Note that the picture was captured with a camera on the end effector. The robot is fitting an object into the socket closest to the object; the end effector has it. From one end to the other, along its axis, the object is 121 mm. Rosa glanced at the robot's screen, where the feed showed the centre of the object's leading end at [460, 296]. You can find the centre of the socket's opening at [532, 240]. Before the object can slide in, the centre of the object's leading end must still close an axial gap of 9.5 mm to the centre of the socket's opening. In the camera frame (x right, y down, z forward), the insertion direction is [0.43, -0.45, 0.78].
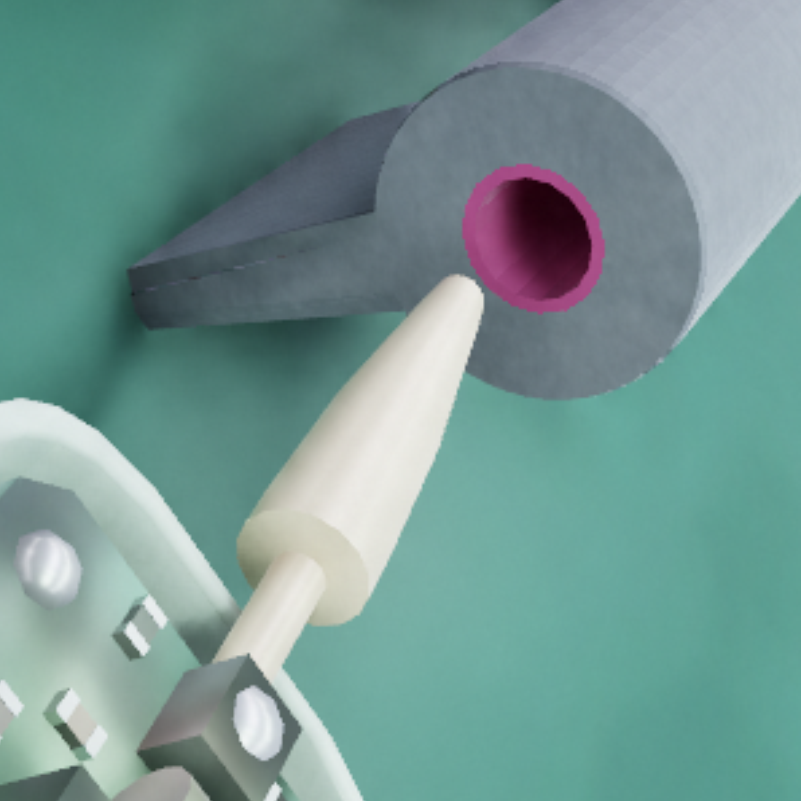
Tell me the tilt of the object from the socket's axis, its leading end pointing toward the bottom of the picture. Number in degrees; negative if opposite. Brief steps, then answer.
Leading end at [460, 296]
30 mm back along its center line: [258, 645]
If it were straight, that would be at [183, 551]
The difference has a component of 82.0 px toward the bottom of the picture
At about 19.69 px/mm, that's 82.0 / 19.69 = 4.2 mm
Its tail end leans asin(4.2 / 30) = 8° that way, so its leading end points toward the top of the picture
Answer: -8
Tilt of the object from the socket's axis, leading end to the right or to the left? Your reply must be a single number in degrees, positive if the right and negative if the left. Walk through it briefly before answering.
Leading end at [460, 296]
30 mm back along its center line: [258, 645]
If it were straight, that would be at [183, 551]
The difference has a component of 67.8 px to the right
At about 20.98 px/mm, that's 67.8 / 20.98 = 3.2 mm
Its tail end leans asin(3.2 / 30) = 6° that way, so its leading end points to the left
Answer: -6
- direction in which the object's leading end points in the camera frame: [0.32, -0.59, 0.74]
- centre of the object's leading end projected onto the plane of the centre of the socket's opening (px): [525, 237]
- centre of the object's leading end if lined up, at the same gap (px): [468, 299]
